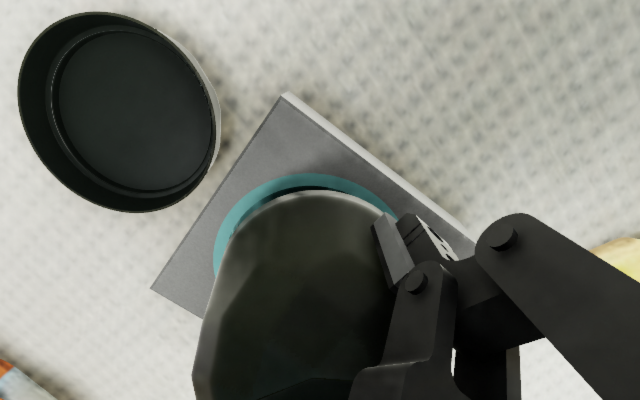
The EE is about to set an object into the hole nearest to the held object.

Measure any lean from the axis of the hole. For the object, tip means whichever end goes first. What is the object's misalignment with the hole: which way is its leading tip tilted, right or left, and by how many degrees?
Left, 4.1 degrees
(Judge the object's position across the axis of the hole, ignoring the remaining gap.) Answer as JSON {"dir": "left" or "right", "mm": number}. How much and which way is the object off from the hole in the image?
{"dir": "right", "mm": 2}
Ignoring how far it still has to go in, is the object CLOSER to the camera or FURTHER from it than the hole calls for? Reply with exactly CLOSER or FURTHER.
CLOSER
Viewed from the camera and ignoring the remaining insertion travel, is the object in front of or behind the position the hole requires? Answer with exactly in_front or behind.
in_front
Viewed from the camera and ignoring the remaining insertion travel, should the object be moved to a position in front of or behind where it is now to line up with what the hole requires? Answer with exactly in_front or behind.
behind
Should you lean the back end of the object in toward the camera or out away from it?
toward
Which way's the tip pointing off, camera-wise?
Toward the camera.
